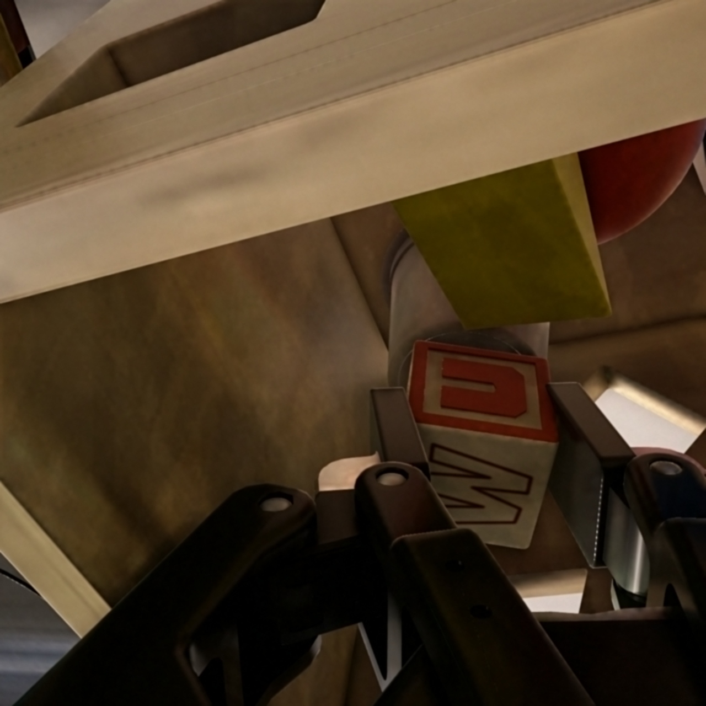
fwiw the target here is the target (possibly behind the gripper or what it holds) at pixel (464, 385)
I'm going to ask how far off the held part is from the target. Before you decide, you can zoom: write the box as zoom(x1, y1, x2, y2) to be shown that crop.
zoom(340, 240, 620, 520)
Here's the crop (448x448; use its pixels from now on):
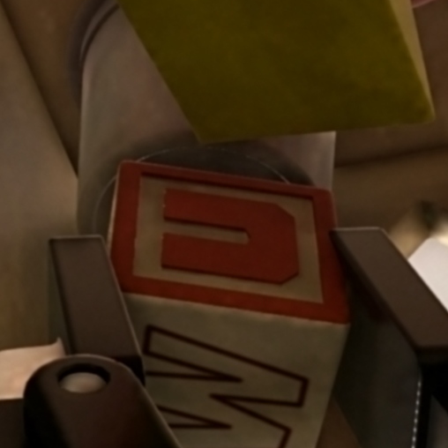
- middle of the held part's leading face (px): (208, 257)
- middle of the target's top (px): (199, 233)
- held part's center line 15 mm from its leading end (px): (208, 322)
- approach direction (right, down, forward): [0.14, -0.62, 0.77]
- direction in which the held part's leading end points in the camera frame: [0.12, -0.54, 0.83]
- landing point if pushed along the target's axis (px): (210, 232)

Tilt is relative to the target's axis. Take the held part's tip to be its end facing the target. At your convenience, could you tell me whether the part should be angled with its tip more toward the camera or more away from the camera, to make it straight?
Toward

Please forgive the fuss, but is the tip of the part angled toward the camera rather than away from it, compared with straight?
No

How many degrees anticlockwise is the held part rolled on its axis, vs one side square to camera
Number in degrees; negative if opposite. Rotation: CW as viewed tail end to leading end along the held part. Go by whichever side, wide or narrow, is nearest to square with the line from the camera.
-9

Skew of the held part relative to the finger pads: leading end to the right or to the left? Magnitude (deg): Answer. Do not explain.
10 degrees right

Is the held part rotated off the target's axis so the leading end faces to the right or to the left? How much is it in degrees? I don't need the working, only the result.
2 degrees left

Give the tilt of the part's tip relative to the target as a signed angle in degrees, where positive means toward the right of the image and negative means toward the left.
-2°
